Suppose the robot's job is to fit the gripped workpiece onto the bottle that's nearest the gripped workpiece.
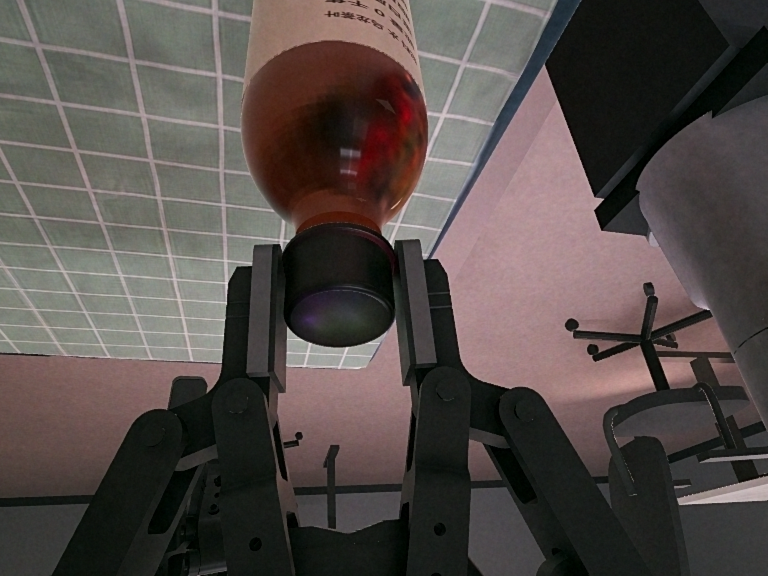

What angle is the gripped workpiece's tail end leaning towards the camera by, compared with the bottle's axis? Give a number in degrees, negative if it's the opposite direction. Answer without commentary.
7
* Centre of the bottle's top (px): (339, 239)
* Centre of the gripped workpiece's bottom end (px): (339, 262)
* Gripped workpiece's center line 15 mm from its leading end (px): (339, 303)
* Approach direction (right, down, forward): [-0.07, -0.85, 0.52]
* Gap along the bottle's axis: 8 mm
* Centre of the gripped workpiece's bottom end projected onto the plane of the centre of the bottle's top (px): (338, 240)
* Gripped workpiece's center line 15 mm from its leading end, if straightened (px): (340, 306)
